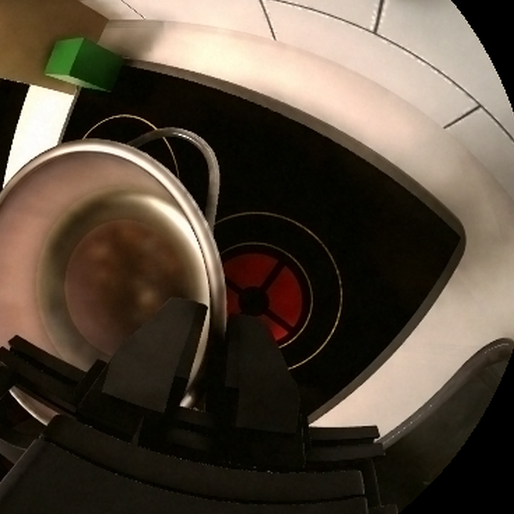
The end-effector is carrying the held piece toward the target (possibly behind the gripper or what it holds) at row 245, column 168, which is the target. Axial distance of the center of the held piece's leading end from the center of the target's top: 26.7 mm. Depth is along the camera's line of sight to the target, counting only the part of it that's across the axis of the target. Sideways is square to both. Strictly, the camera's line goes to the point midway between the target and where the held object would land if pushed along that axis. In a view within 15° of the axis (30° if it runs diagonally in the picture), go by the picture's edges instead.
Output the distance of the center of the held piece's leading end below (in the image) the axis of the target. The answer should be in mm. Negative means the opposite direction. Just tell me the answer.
14.4
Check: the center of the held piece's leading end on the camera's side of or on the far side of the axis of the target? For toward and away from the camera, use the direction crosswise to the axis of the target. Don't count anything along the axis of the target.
Far side
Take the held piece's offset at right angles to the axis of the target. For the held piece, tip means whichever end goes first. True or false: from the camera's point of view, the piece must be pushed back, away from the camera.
False
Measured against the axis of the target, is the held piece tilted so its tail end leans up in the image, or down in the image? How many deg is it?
Up, 8°
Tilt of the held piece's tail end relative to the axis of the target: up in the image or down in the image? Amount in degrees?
Up, 8°
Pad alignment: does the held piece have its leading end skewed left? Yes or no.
No
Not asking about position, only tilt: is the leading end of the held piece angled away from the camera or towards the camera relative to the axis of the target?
Away
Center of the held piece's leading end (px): (119, 290)
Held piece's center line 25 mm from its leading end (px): (93, 293)
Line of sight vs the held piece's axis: 29°
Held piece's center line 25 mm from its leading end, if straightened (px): (84, 304)
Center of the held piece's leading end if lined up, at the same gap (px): (139, 253)
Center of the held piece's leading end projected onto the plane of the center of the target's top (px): (148, 278)
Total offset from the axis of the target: 26.8 mm
